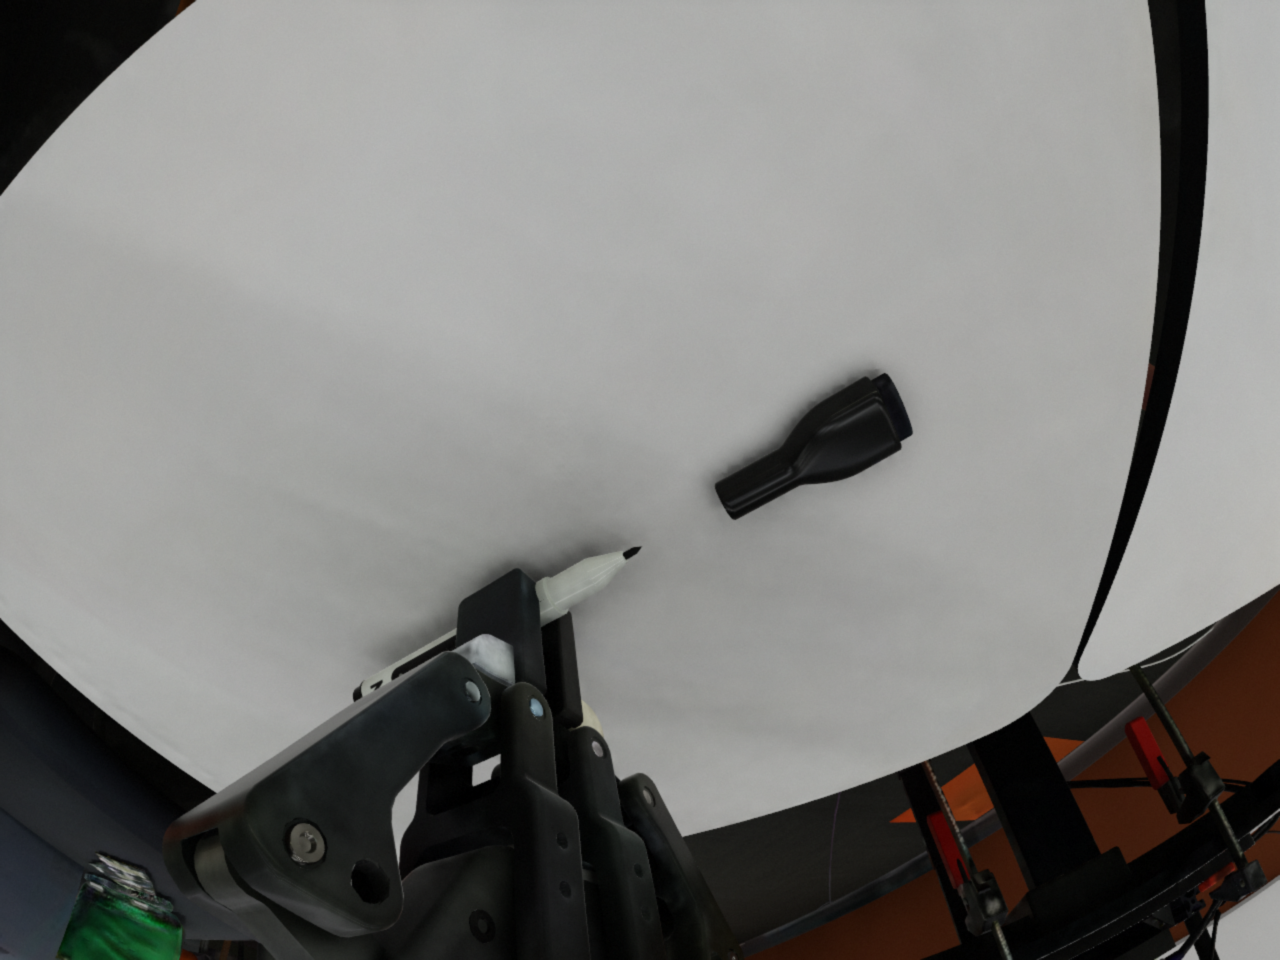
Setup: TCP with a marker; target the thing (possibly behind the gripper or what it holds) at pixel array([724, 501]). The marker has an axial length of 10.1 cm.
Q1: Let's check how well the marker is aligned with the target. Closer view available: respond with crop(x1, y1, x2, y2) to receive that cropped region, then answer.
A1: crop(550, 440, 810, 700)
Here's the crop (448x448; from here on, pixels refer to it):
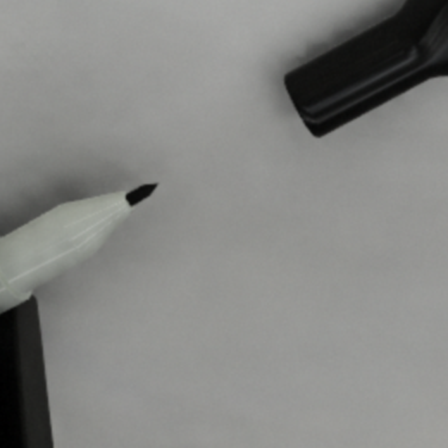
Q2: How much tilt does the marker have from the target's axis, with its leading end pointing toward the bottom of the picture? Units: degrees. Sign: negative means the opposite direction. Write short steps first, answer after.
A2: Leading end at (158, 183)
20 mm back along its center line: (42, 249)
If it were straight, that would be at (42, 244)
The difference has a component of 4.6 px toward the bottom of the picture
At about 6.92 px/mm, that's 4.6 / 6.92 = 0.7 mm
Its tail end leans asin(0.7 / 20) = 2° that way, so its leading end points toward the top of the picture
So: -2
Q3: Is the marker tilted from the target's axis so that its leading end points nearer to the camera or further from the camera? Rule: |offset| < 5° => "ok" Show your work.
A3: Leading end at (158, 183)
20 mm back along its center line: (42, 249)
If it were straight, that would be at (42, 244)
The difference has a component of 2.3 px nearer to the camera
At about 2.82 px/mm, that's 2.3 / 2.82 = 0.8 mm
Its tail end leans asin(0.8 / 20) = 2° that way, so its leading end points further from the camera
So: ok
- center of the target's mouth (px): (300, 106)
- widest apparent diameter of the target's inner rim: 62 px
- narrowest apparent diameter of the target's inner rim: 9 px
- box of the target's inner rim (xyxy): [285, 79, 315, 133]
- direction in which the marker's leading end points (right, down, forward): [0.84, -0.51, -0.21]
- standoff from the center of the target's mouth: 21.9 mm
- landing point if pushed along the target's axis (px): (297, 109)
